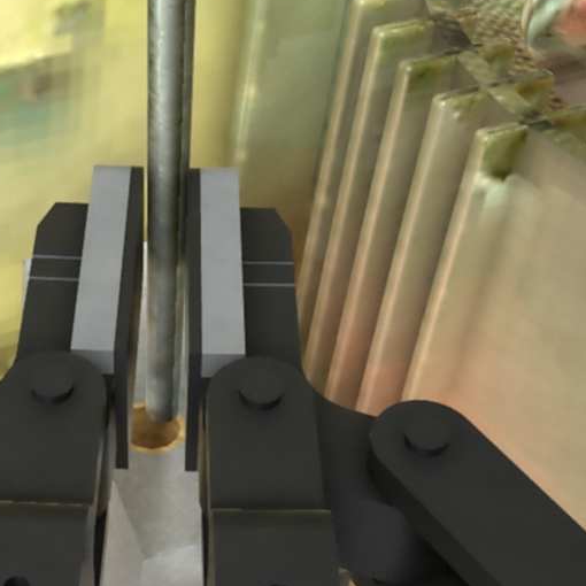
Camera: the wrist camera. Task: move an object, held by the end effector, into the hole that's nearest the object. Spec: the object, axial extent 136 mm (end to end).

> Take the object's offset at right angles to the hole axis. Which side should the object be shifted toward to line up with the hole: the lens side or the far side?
the lens side
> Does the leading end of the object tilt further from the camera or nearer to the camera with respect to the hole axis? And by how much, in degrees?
14° further
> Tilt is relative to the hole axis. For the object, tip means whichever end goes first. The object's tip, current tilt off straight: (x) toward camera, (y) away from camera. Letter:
y
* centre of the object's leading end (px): (162, 408)
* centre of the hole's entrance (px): (150, 427)
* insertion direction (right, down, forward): [-0.08, 0.74, 0.67]
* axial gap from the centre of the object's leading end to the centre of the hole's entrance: 3 mm
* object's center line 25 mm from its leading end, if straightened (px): (176, 296)
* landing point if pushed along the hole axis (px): (161, 421)
